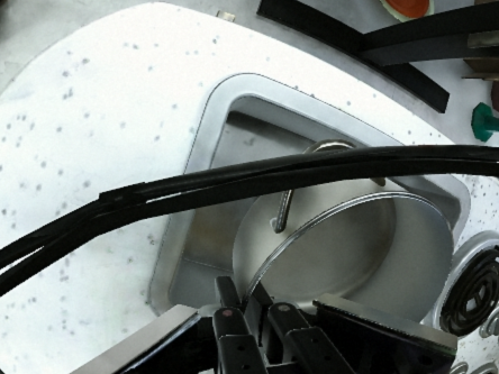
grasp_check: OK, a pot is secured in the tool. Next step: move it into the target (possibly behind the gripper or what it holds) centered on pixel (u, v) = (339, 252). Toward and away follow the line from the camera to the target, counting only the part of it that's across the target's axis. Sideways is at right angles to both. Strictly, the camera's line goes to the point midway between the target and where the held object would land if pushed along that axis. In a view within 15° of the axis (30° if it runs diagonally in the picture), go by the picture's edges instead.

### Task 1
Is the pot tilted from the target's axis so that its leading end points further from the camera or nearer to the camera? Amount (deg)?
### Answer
nearer, 7°
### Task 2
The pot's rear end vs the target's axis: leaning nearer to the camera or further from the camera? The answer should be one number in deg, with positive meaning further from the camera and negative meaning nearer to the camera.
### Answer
+7
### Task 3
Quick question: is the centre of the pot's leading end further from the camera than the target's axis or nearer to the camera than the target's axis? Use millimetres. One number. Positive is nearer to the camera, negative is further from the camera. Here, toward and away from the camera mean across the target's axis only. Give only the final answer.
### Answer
+32.5
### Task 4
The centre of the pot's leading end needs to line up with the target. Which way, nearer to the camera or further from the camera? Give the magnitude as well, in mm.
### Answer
further, 32.5 mm
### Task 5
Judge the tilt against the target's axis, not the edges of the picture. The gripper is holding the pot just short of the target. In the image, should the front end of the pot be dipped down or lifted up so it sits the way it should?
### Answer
down
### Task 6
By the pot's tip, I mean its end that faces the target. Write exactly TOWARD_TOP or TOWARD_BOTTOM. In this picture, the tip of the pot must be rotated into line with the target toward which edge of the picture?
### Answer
TOWARD_BOTTOM
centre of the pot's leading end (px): (317, 241)
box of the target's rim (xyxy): [163, 89, 464, 348]
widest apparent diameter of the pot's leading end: 155 px
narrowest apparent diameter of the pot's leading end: 118 px
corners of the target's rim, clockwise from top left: (235, 89), (464, 203), (386, 348), (163, 307)
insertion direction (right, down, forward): [-0.05, -0.38, 0.92]
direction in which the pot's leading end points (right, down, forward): [-0.07, -0.54, 0.84]
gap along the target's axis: 17.1 mm
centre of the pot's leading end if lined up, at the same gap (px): (349, 262)
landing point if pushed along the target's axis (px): (308, 231)
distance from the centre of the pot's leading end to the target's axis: 32.9 mm
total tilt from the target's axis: 10°
